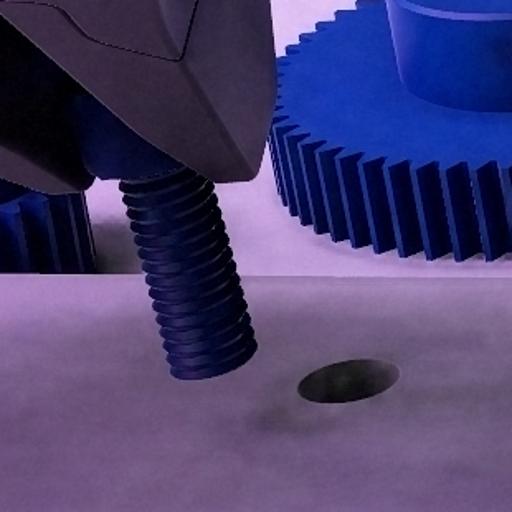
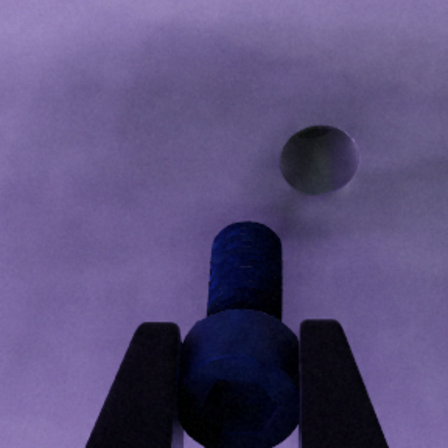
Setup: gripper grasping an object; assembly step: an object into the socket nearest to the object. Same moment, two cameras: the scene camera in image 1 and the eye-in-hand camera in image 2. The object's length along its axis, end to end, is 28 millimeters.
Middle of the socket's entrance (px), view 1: [348, 380]
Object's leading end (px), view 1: [214, 360]
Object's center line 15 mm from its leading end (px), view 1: [172, 205]
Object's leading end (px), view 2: [246, 247]
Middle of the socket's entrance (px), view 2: [319, 161]
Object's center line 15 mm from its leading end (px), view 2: [242, 324]
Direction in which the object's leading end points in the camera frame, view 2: [-0.01, -0.54, 0.84]
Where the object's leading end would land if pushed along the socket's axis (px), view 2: [244, 222]
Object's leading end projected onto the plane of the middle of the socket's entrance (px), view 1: [225, 418]
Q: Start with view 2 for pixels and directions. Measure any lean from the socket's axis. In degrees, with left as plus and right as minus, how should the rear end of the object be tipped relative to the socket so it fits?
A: -4°
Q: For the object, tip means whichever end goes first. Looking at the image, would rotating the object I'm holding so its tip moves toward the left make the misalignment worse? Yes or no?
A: No
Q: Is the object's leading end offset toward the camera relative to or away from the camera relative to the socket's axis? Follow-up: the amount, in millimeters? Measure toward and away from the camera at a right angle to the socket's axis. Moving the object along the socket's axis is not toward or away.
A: 6.9 mm away
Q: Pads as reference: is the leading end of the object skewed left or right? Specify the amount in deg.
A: 1° right
